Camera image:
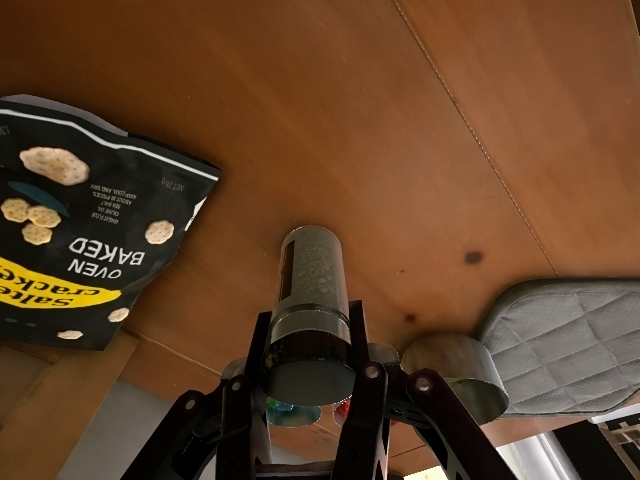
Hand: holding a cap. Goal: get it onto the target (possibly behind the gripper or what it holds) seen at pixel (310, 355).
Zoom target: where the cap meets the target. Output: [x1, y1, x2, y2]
[210, 290, 390, 470]
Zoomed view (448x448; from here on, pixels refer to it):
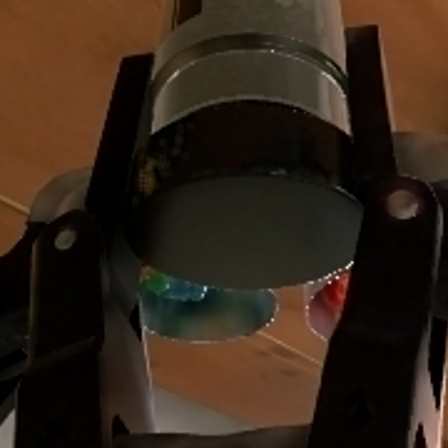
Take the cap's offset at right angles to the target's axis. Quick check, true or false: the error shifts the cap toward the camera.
True
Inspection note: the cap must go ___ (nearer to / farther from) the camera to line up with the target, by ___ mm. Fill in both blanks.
Farther from, 2.8 mm
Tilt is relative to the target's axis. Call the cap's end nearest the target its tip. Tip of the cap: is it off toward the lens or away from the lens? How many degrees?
Toward the lens, 4°
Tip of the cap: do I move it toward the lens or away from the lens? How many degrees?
Away from the lens, 4°
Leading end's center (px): x=250, y=173
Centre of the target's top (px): x=250, y=162
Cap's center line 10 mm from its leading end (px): x=249, y=225
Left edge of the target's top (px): x=148, y=161
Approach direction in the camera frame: [-0.01, -0.57, 0.82]
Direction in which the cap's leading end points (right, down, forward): [-0.02, -0.63, 0.78]
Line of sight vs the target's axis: 55 degrees
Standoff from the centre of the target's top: 4.4 mm
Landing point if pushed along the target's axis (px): x=250, y=153
